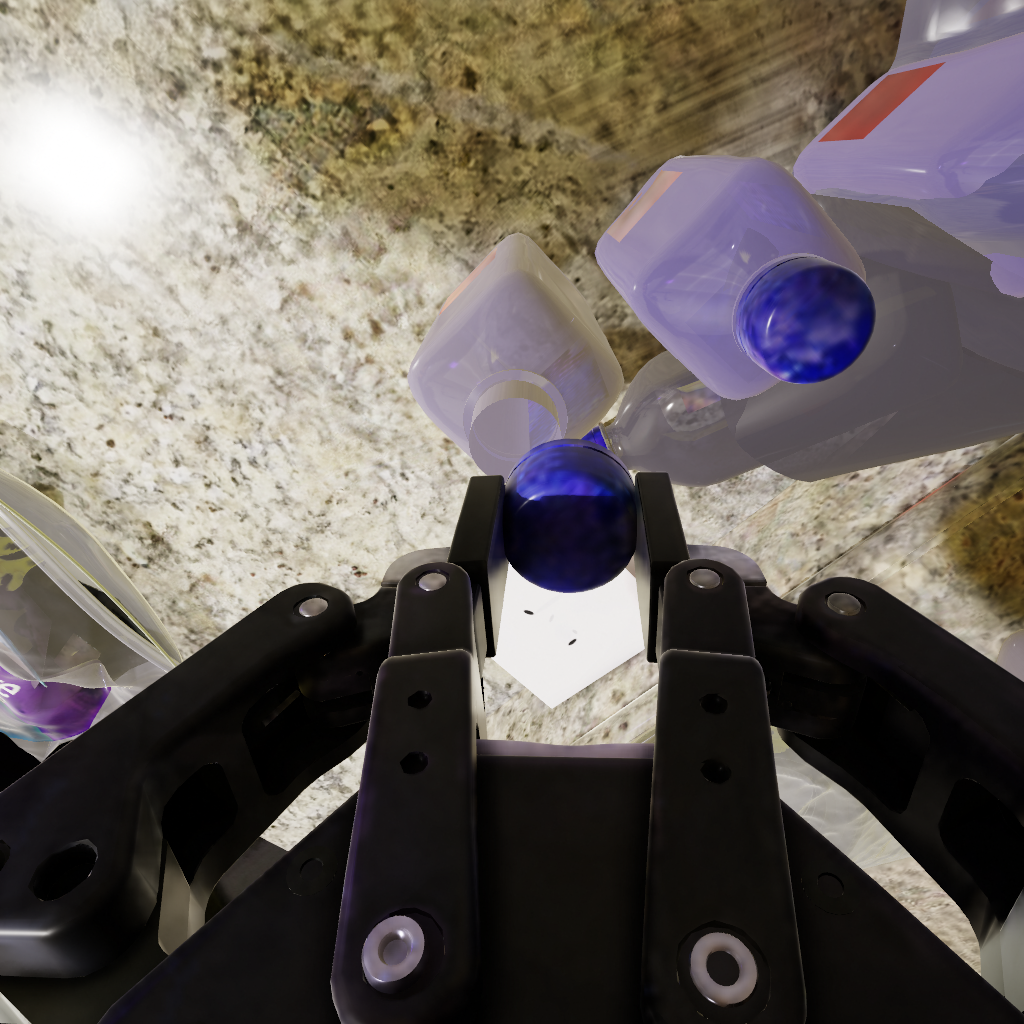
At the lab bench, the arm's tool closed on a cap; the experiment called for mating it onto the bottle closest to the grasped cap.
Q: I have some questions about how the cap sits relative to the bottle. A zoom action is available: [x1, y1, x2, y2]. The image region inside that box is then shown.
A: [390, 350, 660, 620]
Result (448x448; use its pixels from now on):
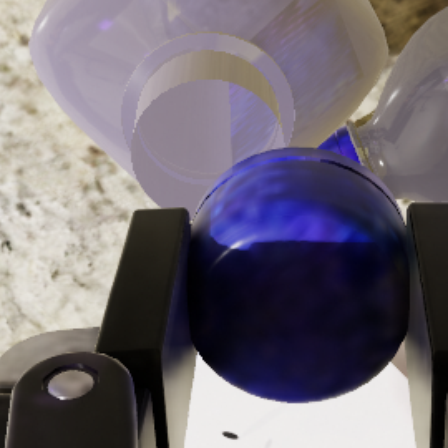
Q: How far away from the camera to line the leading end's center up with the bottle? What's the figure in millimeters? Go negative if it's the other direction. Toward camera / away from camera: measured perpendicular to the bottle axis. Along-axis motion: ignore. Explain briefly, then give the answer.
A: Leading end at (297, 245), bottle at (208, 153)
Gap along the axis ≈ 33.1 mm
Pushed straight on, it lands at (281, 155)
Its miss has a component of 8.7 px farther from the camera
Scale that way ≈ 5.5 px/mm
Offset = 8.7 / 5.5 = 1.6 mm
Answer: -1.6
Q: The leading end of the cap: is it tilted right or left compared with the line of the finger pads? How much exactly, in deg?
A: right, 1 degree
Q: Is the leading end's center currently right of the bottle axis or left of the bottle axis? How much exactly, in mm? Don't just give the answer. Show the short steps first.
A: Leading end at (297, 245), bottle at (208, 153)
Gap along the axis ≈ 33.1 mm
Pushed straight on, it lands at (281, 155)
Its miss has a component of 73.5 px right
Scale that way ≈ 5.94 px/mm
Offset = 73.5 / 5.94 = 12.4 mm
Answer: right, 12.4 mm
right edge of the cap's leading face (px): (407, 240)
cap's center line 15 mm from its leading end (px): (295, 302)
